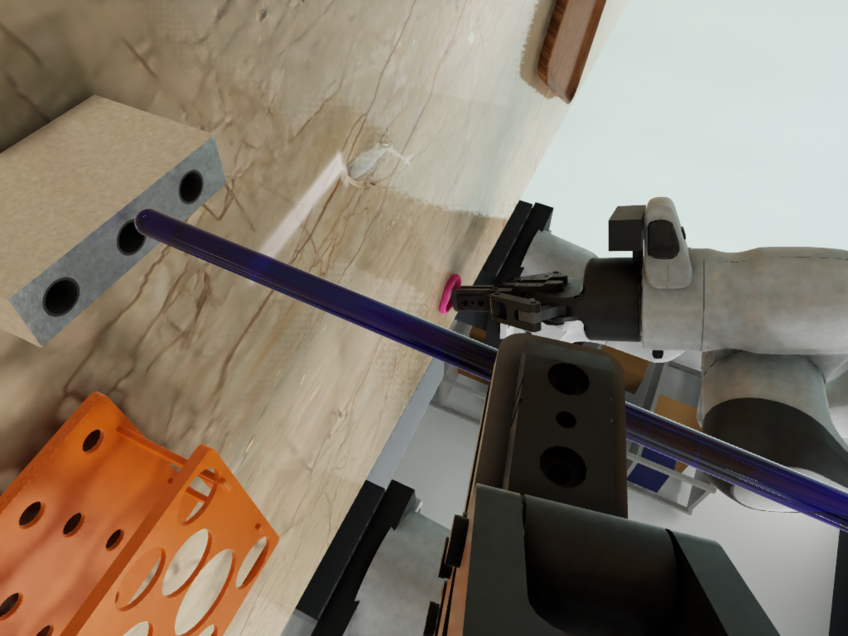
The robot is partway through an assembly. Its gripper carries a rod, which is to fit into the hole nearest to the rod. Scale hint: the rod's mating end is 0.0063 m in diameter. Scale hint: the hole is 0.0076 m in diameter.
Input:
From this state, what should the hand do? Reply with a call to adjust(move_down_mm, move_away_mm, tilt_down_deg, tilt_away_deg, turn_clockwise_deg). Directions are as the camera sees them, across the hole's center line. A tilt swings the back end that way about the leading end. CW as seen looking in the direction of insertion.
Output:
adjust(4.7, 2.8, -1, -1, 0)

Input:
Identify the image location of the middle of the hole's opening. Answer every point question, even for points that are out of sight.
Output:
[132, 237]

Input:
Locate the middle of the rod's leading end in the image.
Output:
[139, 218]

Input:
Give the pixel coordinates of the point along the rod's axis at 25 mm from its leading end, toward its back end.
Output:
[230, 255]

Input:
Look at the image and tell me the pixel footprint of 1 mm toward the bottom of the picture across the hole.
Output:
4.4

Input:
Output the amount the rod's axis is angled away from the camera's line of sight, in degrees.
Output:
50 degrees

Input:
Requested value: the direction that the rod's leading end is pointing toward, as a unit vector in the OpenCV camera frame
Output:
[-0.90, -0.36, 0.25]

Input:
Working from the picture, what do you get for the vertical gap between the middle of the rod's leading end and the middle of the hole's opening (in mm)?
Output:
2.3 mm

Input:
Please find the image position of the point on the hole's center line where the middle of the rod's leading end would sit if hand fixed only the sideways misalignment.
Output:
[139, 240]

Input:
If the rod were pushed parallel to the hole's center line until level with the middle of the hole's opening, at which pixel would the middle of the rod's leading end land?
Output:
[131, 215]

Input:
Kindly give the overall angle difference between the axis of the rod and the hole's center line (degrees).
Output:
1 degree

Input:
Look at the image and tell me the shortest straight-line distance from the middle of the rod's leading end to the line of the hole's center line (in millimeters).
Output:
5.5 mm
